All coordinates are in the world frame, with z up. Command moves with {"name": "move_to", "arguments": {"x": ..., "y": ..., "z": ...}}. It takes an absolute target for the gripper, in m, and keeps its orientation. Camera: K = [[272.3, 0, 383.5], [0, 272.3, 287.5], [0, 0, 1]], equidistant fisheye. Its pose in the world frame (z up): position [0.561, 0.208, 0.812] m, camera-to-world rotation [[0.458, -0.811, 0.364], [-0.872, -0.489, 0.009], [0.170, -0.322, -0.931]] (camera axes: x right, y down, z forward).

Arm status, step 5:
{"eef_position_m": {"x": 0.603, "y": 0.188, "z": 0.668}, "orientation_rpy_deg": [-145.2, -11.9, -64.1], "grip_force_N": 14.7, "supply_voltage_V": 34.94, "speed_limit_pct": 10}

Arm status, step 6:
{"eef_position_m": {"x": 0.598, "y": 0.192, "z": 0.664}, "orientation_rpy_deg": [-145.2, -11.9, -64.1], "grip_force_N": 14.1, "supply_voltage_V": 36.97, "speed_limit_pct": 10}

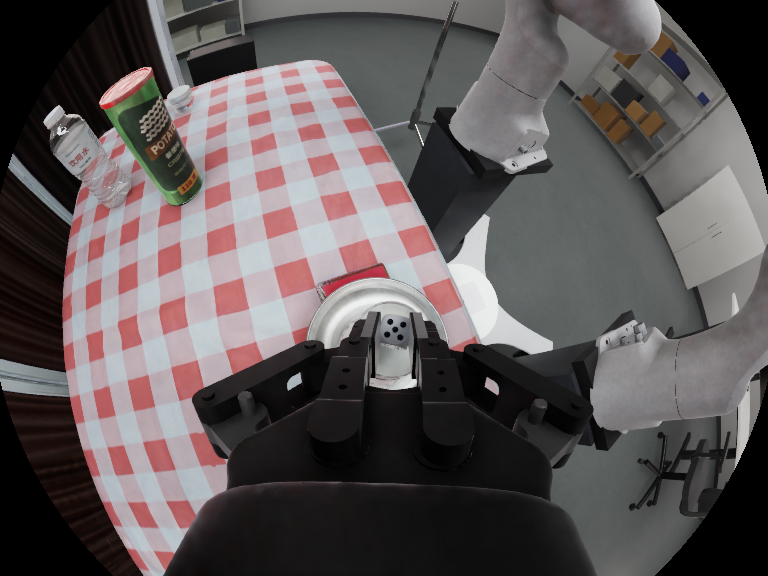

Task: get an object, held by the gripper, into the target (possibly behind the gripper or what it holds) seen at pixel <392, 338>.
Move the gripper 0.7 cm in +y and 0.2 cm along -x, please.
{"name": "move_to", "arguments": {"x": 0.596, "y": 0.199, "z": 0.664}}

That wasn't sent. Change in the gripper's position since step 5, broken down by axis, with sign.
{"x": -0.005, "y": 0.004, "z": -0.004}

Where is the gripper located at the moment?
{"x": 0.598, "y": 0.192, "z": 0.664}
